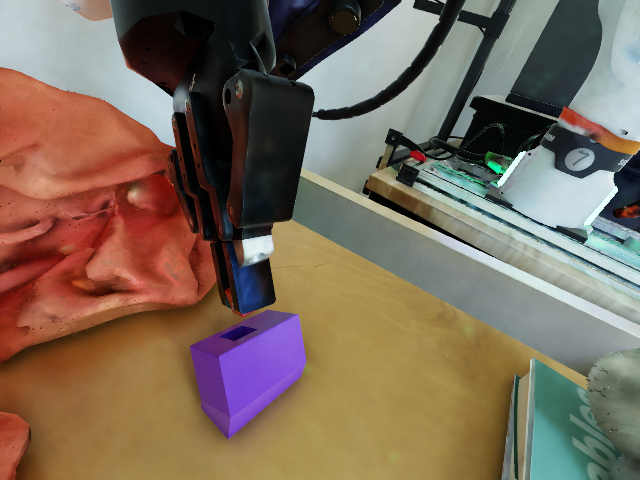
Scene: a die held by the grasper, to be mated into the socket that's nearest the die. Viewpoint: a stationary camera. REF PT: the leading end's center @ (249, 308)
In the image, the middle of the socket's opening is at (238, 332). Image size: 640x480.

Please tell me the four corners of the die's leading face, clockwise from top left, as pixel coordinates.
(232, 313), (255, 300), (266, 304), (243, 318)
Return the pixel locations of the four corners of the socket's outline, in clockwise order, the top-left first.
(218, 336), (241, 325), (257, 329), (234, 341)
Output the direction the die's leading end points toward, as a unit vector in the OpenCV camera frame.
[0.30, 0.93, 0.22]
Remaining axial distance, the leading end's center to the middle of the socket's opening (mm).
13.5 mm
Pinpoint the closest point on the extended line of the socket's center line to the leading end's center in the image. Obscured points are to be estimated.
(234, 310)
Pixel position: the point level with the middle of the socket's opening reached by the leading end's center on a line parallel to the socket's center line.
(253, 331)
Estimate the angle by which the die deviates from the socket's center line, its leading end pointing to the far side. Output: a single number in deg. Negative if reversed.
5
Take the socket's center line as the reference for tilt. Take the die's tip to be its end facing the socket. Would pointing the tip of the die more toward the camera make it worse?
No
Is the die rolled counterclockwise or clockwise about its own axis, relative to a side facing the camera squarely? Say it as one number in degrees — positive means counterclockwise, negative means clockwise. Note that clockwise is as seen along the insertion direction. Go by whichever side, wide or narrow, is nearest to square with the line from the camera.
17
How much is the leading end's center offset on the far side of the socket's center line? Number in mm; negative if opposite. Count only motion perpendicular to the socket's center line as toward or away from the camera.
-4.9
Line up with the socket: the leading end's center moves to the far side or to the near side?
far side
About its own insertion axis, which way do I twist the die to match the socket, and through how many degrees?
Counterclockwise, through 13 degrees.
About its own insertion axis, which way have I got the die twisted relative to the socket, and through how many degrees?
Clockwise, through 13 degrees.
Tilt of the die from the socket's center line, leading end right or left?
right
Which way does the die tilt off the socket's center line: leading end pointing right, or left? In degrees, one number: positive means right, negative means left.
11
